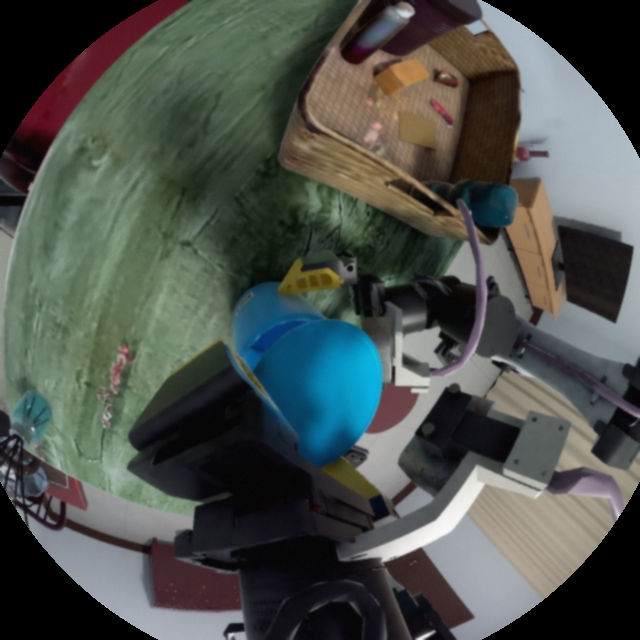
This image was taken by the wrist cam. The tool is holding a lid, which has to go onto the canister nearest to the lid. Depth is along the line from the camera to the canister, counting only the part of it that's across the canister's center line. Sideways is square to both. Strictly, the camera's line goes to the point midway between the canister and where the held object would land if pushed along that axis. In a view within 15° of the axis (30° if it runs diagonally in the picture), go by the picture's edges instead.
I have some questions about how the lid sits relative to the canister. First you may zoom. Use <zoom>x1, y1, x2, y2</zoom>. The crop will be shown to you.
<zoom>130, 180, 410, 460</zoom>
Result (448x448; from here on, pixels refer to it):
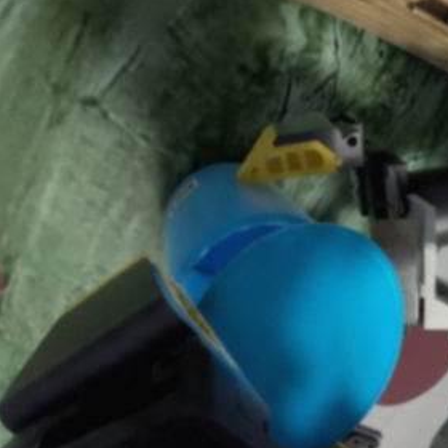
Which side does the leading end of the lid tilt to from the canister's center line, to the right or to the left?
left
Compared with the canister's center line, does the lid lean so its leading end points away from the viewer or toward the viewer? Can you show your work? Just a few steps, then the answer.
Leading end at (306, 353)
10 mm back along its center line: (322, 363)
If it were straight, that would be at (316, 370)
The difference has a component of 1.9 px toward the viewer
At about 1.8 px/mm, that's 1.9 / 1.8 = 1.1 mm
Its back end leans asin(1.1 / 10) = 6° that way, so its leading end points away from the viewer
So: away
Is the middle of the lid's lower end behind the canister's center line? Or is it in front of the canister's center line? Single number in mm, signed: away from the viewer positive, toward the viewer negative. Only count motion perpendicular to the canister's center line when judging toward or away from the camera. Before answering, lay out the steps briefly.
Leading end at (306, 353), canister at (264, 300)
Gap along the axis ≈ 62.3 mm
Pushed straight on, it lands at (262, 276)
Its miss has a component of 22.3 px toward the viewer
Scale that way ≈ 1.59 px/mm
Offset = 22.3 / 1.59 = 14.0 mm
So: -14.0
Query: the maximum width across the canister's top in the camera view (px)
169
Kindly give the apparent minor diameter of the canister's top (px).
138
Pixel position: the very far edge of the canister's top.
(294, 353)
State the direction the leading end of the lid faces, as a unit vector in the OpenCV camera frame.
[-0.57, -0.12, 0.81]
